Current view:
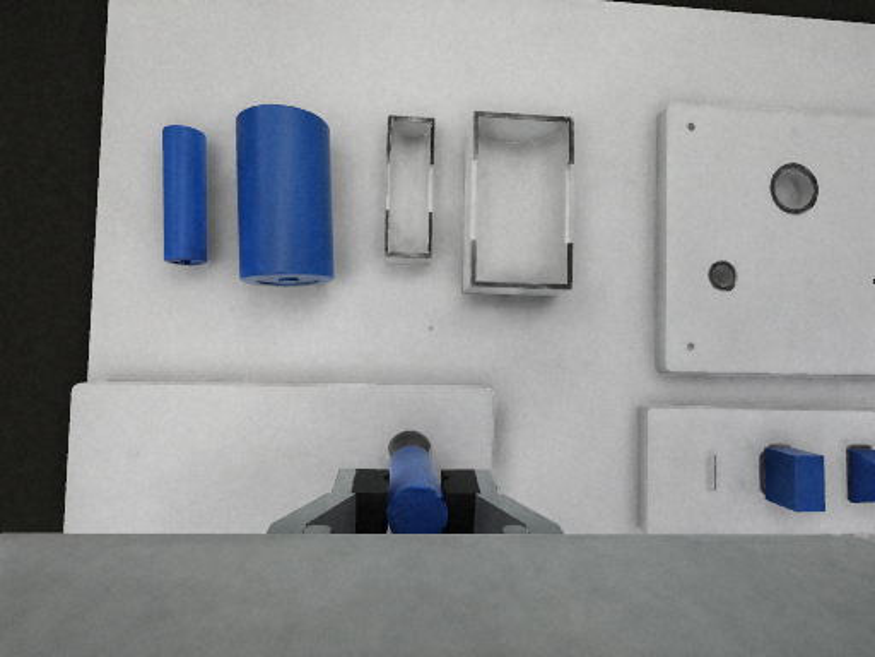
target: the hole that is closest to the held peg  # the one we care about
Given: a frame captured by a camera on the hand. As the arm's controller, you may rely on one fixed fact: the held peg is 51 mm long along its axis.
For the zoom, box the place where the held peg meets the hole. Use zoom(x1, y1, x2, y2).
zoom(340, 380, 520, 560)
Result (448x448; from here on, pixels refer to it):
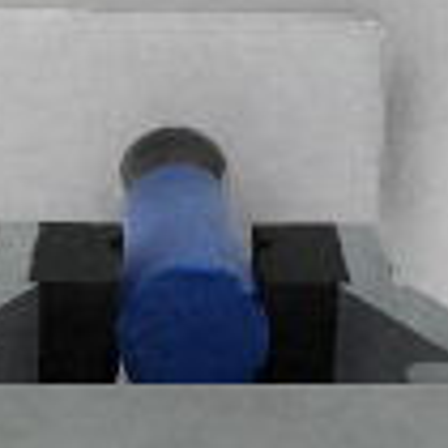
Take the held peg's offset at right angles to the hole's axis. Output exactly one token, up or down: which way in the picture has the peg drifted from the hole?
down
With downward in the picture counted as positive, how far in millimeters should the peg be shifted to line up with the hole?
-4.0 mm
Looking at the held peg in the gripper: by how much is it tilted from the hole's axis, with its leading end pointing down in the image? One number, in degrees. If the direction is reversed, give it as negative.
-1
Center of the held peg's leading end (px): [177, 216]
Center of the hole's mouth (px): [172, 184]
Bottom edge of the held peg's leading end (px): [177, 272]
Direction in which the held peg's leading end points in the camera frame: [-0.09, 0.03, 1.00]
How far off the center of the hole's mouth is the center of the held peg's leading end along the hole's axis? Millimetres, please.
Hard to tell when looking along the axis: roughly 0 to 8 mm. A look from the side would help.
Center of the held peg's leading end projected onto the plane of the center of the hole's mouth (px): [176, 211]
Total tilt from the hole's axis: 1°
